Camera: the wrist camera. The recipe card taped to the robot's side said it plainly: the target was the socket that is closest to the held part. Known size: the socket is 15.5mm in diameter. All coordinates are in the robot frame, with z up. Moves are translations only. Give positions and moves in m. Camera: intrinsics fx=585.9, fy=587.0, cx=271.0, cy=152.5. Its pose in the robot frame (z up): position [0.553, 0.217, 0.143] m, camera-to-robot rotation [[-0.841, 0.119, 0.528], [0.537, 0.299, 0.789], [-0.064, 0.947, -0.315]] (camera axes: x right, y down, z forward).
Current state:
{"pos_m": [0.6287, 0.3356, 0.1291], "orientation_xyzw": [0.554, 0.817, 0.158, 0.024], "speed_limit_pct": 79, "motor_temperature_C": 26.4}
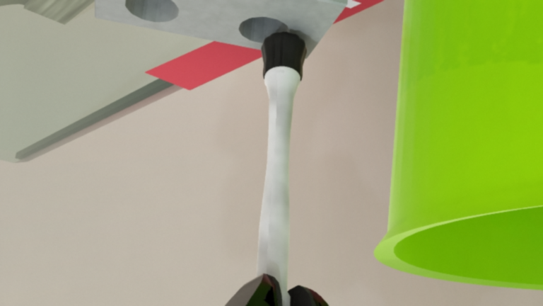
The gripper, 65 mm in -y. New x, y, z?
[0.6287, 0.2706, 0.1291]
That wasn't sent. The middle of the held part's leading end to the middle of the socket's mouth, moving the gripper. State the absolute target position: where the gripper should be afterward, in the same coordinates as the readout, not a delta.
[0.6321, 0.3290, 0.1261]
